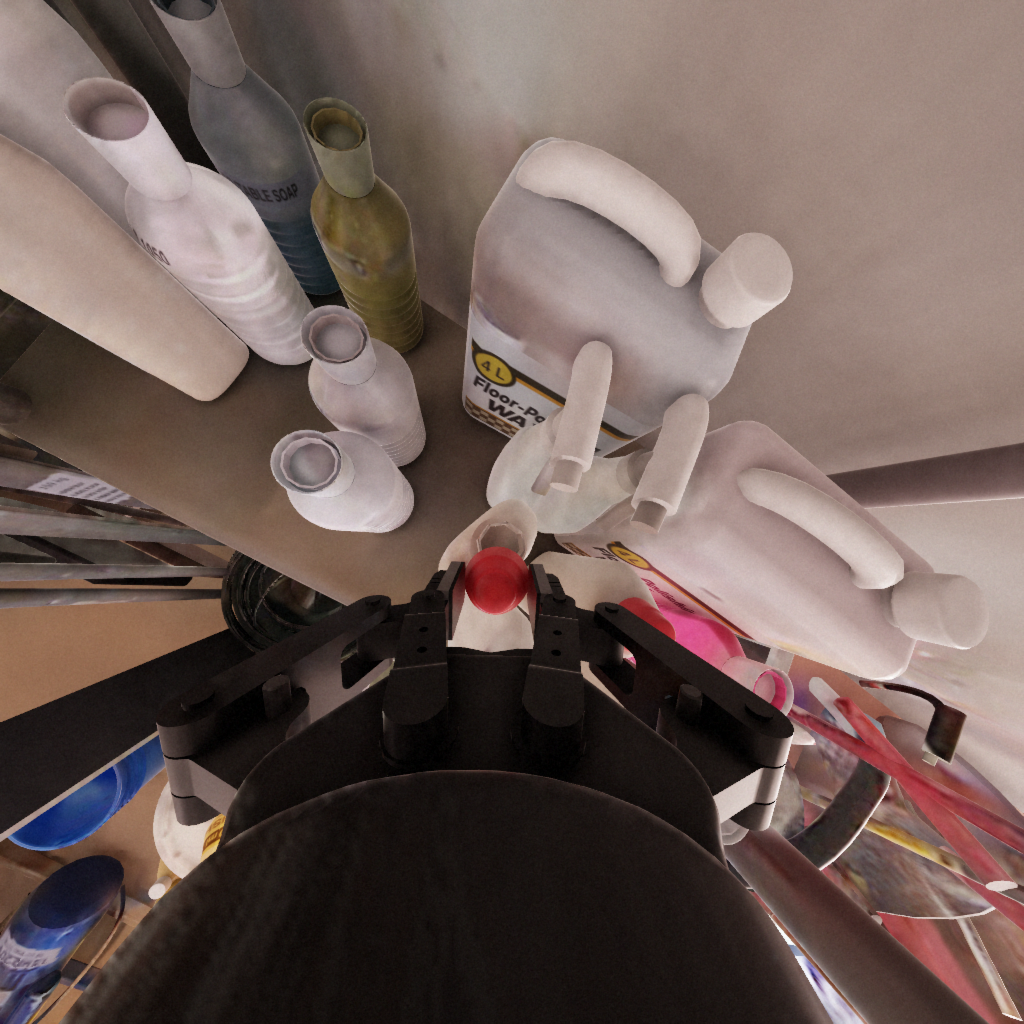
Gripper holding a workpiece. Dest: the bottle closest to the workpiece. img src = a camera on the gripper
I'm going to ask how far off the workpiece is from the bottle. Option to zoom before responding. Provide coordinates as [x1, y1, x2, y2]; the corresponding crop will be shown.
[410, 480, 620, 690]
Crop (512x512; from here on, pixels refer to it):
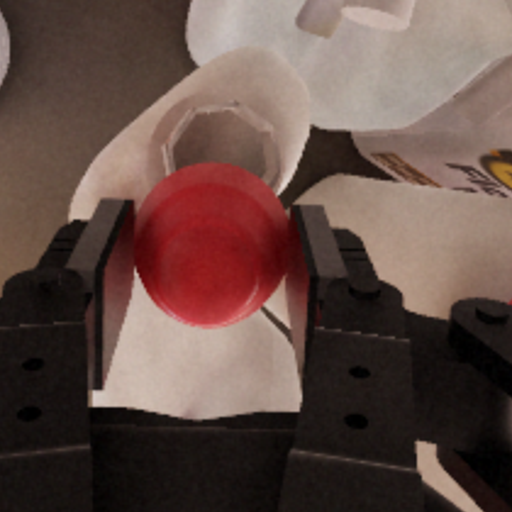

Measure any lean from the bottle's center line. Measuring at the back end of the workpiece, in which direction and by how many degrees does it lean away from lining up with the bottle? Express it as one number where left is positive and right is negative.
+10°

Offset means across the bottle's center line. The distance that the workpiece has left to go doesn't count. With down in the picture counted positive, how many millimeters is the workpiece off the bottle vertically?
18 mm

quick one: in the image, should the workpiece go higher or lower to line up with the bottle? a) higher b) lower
a

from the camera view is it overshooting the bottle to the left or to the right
to the left

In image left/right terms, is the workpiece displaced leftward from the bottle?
Yes

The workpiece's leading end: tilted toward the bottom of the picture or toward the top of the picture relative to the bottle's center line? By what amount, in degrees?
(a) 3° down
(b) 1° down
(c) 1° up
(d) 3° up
d

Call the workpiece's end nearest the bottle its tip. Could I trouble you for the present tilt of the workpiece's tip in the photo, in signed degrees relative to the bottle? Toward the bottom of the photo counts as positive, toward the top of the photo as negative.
-3°
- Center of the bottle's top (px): x=225, y=159
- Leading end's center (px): x=211, y=241
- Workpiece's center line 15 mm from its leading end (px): x=209, y=256
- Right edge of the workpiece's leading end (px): x=291, y=242
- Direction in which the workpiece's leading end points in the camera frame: [-0.02, 0.02, 1.00]
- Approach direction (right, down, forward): [-0.20, 0.08, 0.98]
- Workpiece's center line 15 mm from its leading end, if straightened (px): x=223, y=251
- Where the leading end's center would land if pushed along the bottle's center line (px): x=205, y=235
